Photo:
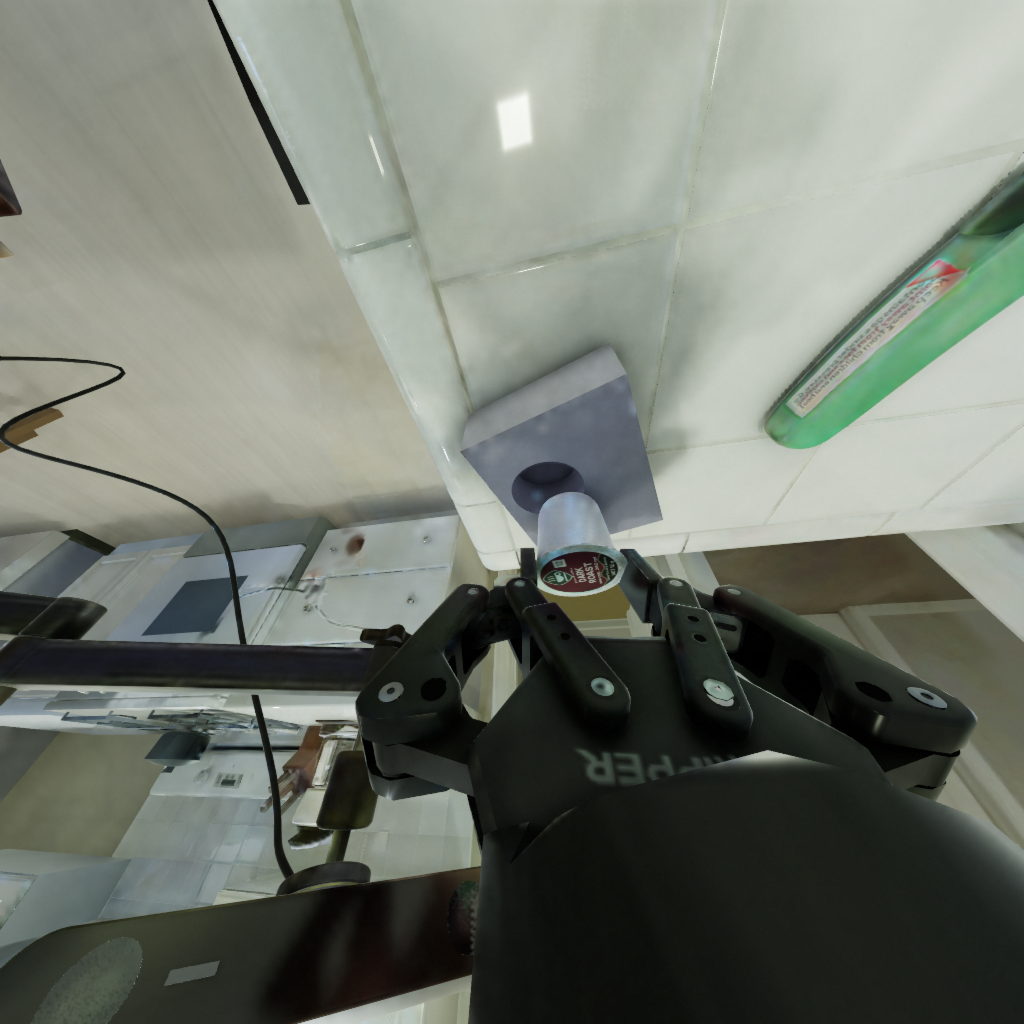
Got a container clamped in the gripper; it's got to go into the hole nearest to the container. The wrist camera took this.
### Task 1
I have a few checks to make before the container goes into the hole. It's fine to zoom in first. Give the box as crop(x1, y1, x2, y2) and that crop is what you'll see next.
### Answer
crop(480, 420, 680, 620)
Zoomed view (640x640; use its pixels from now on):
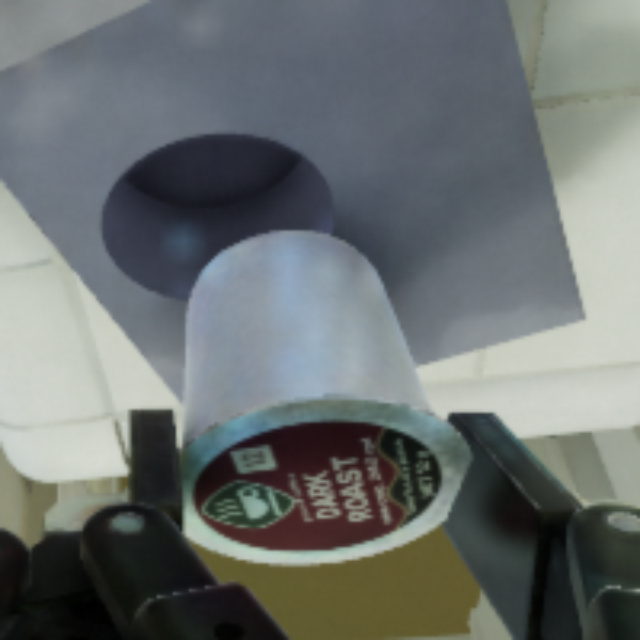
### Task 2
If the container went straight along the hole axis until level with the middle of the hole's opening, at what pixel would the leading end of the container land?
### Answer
[281, 289]
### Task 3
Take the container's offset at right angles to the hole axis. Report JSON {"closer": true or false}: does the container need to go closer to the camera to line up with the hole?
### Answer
{"closer": true}
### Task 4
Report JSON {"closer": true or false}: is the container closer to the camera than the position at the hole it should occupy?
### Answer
{"closer": false}
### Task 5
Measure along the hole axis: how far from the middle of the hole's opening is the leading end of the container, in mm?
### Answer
0.4 mm
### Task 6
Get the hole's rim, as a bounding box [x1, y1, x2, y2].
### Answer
[100, 133, 334, 302]
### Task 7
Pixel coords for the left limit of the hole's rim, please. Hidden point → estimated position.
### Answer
[103, 240]
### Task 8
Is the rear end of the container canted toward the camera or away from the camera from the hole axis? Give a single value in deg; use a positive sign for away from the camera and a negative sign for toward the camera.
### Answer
-1
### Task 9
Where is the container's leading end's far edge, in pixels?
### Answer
[286, 347]
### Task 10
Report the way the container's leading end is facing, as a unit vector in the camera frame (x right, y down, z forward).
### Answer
[0.01, -0.73, 0.69]
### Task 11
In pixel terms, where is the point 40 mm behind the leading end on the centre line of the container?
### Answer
[309, 461]
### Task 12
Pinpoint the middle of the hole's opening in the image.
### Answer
[216, 225]
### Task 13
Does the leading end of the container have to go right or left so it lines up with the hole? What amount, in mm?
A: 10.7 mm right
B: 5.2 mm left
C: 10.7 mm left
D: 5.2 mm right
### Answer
C
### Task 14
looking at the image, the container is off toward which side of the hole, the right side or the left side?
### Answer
the right side
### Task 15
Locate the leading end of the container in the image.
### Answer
[281, 290]
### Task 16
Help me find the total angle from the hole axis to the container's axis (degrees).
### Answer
1°
